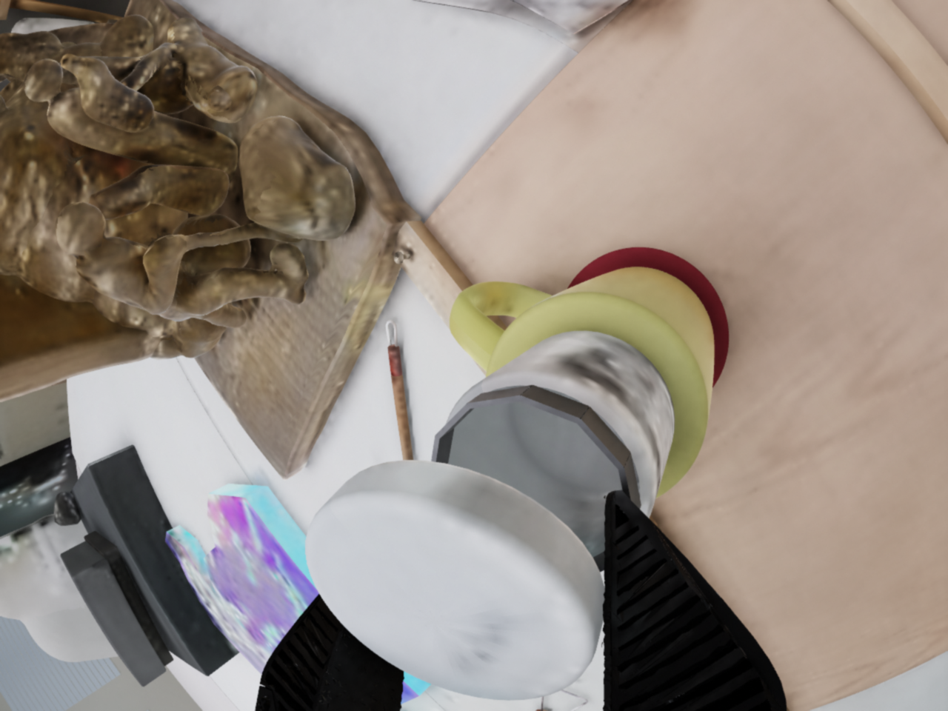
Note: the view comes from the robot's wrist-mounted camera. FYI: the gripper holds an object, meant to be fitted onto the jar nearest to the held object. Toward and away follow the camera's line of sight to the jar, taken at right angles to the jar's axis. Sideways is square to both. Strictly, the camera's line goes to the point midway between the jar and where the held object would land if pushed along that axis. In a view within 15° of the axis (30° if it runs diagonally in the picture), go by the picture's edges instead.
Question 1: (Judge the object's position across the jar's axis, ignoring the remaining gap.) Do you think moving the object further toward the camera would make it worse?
No

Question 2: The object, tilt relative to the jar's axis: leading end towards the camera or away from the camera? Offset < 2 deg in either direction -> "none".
none
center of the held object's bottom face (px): (456, 582)
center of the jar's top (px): (523, 501)
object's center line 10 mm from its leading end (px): (436, 618)
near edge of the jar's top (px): (583, 421)
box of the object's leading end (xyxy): [331, 459, 606, 665]
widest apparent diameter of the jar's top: 219 px
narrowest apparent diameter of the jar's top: 170 px
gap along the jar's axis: 2.7 cm
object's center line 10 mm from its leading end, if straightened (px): (429, 613)
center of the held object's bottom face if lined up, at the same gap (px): (467, 569)
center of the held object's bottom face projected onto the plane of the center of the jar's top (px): (512, 514)
